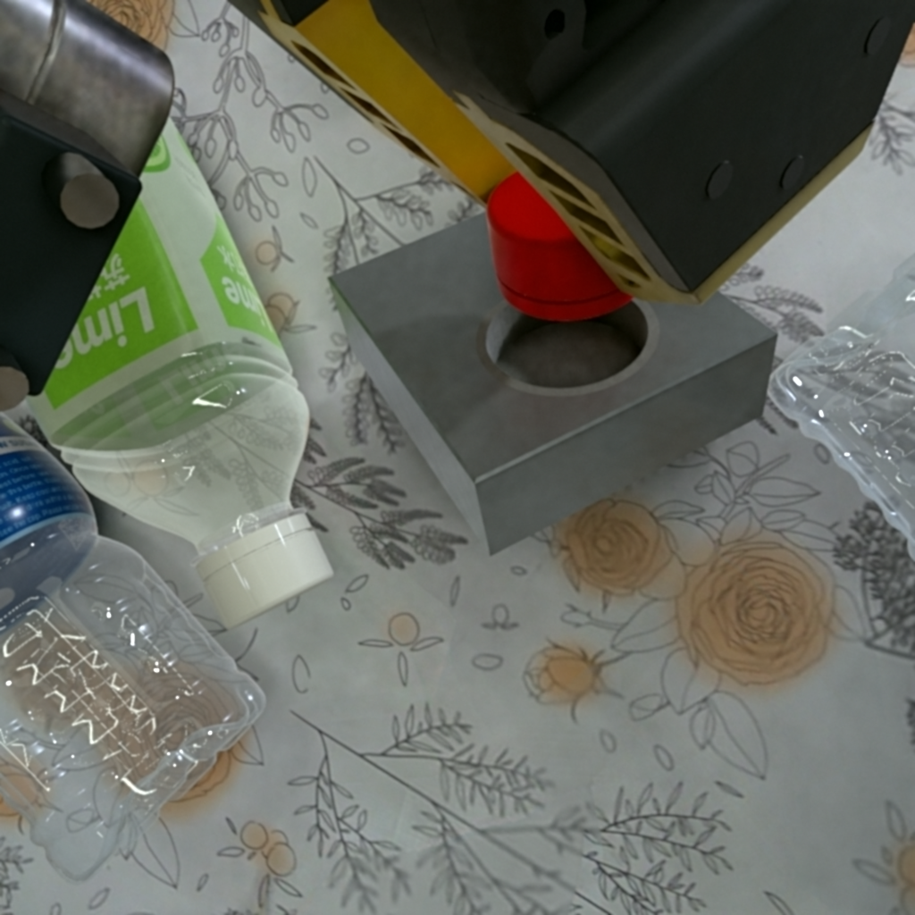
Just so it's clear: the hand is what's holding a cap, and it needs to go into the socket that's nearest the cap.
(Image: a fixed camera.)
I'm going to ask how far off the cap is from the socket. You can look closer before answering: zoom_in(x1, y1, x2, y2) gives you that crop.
zoom_in(400, 160, 700, 460)
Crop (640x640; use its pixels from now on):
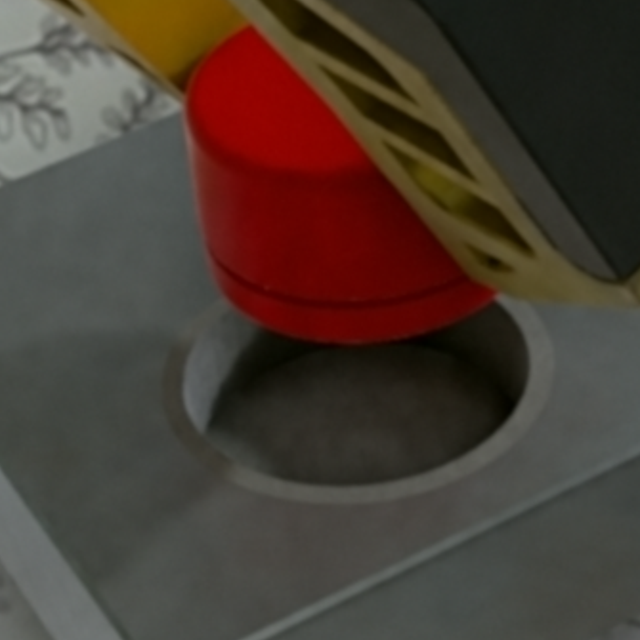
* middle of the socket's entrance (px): (353, 367)

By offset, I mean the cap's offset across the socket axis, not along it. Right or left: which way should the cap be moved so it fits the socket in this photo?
left

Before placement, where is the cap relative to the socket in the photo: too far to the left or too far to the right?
It's too far to the right.

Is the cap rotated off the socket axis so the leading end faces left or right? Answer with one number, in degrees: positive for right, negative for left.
1.4

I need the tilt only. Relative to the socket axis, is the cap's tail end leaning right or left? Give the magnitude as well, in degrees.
left, 1.4°

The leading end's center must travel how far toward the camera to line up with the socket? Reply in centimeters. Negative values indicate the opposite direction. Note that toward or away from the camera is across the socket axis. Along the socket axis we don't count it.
0.54

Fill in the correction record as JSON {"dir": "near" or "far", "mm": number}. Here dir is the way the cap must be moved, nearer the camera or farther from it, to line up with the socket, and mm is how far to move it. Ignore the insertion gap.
{"dir": "near", "mm": 5.4}
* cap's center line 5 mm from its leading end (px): (366, 189)
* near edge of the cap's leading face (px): (378, 343)
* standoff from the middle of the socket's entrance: 1.07 cm
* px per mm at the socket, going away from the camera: 6.9

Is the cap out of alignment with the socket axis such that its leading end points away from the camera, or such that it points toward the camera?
away

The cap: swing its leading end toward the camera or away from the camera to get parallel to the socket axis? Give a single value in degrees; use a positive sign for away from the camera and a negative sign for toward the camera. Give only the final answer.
-1.8
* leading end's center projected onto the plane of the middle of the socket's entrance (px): (375, 329)
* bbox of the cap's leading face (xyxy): [208, 138, 538, 344]
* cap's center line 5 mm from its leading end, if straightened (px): (367, 188)
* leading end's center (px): (370, 235)
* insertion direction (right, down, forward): [0.16, 0.66, 0.74]
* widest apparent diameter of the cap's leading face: 332 px
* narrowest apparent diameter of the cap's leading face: 201 px
